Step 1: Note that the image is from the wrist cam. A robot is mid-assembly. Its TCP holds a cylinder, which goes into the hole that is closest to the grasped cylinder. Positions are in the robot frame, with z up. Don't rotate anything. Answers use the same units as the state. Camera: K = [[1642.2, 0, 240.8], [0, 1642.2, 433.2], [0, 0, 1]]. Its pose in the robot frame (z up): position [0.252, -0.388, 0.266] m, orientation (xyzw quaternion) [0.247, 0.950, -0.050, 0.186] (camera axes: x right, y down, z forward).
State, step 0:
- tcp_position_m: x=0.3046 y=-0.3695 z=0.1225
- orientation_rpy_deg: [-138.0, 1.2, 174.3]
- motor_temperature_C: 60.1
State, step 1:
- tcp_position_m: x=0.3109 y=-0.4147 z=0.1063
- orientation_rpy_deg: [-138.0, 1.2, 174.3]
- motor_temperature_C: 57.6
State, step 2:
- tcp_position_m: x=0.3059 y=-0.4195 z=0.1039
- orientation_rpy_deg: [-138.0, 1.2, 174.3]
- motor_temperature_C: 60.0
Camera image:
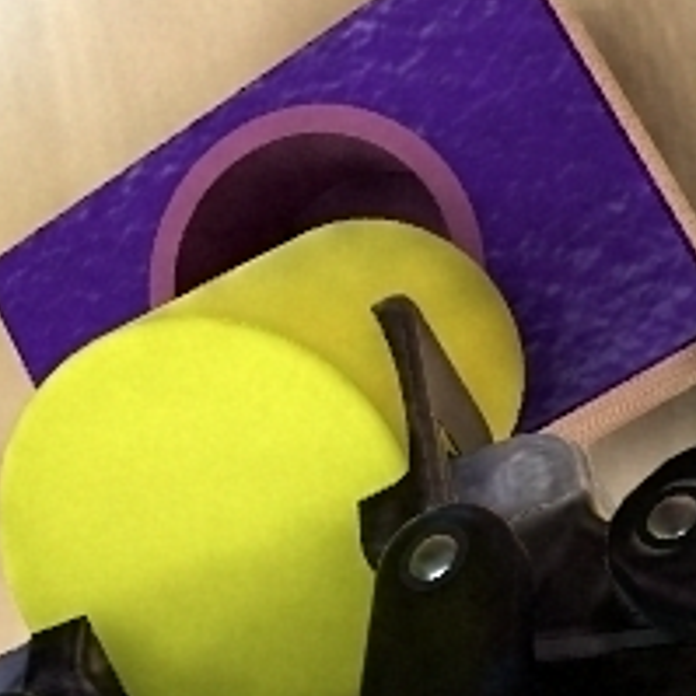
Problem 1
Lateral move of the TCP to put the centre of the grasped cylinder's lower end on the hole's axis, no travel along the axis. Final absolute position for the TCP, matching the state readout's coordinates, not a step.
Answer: x=0.3093 y=-0.4356 z=0.1039

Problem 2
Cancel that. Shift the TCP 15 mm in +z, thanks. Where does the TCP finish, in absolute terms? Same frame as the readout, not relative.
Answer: x=0.3059 y=-0.4195 z=0.1189

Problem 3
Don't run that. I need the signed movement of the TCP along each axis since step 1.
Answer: x=-0.0050 y=-0.0048 z=-0.0024

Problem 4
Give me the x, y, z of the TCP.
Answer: x=0.3059 y=-0.4195 z=0.1039
